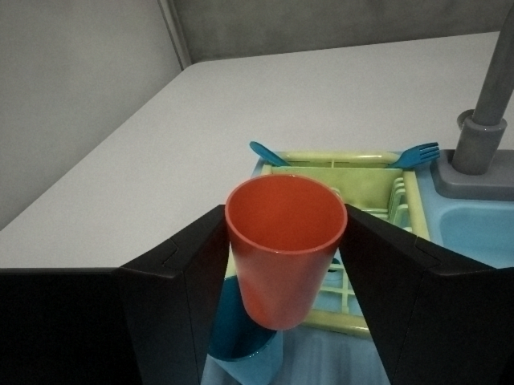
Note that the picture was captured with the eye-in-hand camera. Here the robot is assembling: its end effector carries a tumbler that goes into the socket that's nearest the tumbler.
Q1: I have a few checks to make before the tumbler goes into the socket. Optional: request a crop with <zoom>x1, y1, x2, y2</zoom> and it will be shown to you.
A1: <zoom>150, 75, 460, 385</zoom>
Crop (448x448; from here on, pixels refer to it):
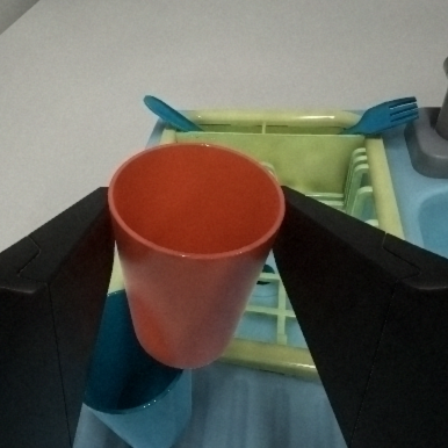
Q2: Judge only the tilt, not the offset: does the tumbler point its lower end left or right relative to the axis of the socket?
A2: left
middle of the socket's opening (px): (125, 343)
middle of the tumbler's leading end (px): (183, 321)
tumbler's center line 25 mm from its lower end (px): (188, 268)
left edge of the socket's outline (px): (66, 366)
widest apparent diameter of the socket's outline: 126 px
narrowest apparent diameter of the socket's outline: 110 px
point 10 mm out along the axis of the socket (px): (118, 328)
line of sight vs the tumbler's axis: 33°
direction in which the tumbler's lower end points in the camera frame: [-0.01, 0.79, 0.61]
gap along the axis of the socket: 5 mm
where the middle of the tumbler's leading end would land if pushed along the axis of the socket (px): (185, 330)
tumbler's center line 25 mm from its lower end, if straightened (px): (171, 273)
